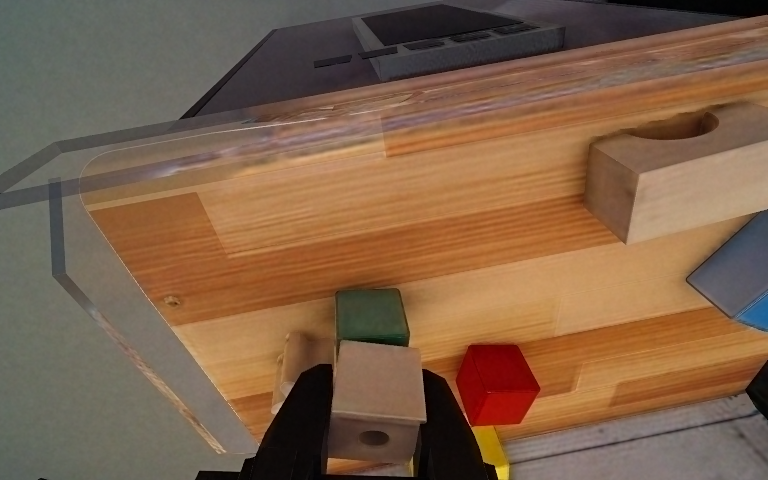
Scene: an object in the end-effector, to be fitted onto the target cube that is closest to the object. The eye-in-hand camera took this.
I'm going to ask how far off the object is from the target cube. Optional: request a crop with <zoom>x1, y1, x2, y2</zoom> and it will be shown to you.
<zoom>290, 290, 460, 460</zoom>
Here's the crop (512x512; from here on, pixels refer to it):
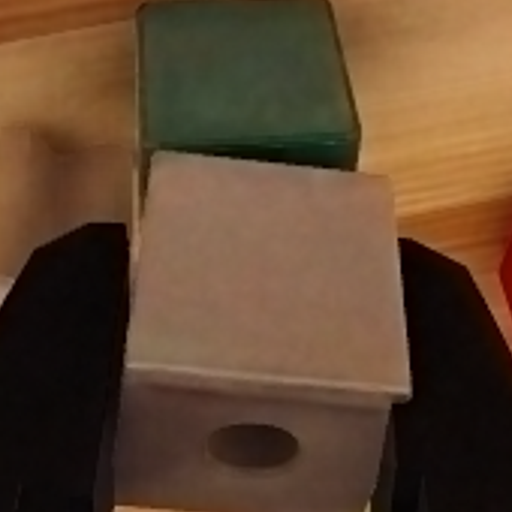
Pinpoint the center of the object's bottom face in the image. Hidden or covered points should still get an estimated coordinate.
x=257, y=232
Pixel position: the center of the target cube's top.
x=249, y=216
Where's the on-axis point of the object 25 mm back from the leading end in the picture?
x=251, y=419
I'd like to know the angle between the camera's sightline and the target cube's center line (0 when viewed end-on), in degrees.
53°
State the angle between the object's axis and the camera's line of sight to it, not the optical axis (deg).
53°
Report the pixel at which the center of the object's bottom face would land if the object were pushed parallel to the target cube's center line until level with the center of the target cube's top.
x=253, y=200
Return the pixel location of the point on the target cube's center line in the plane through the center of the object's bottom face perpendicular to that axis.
x=253, y=248
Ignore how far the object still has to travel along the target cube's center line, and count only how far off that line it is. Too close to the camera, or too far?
Too close.
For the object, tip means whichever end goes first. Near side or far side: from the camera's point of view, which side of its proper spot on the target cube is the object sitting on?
Near side
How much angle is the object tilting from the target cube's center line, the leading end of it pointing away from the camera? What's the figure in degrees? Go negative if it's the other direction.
1
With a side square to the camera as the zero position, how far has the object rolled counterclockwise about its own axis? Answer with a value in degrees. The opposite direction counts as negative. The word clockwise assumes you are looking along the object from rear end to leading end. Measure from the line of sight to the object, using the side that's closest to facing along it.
-7
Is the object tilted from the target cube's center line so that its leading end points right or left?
Right
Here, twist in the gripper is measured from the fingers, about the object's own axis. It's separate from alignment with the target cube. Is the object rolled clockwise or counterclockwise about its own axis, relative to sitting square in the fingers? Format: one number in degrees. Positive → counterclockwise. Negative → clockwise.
-6
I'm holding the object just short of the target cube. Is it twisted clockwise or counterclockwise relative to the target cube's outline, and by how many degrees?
Clockwise, 6 degrees.
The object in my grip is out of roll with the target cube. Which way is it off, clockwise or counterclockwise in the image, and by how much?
Clockwise, by 6°.
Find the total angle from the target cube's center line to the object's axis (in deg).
8°
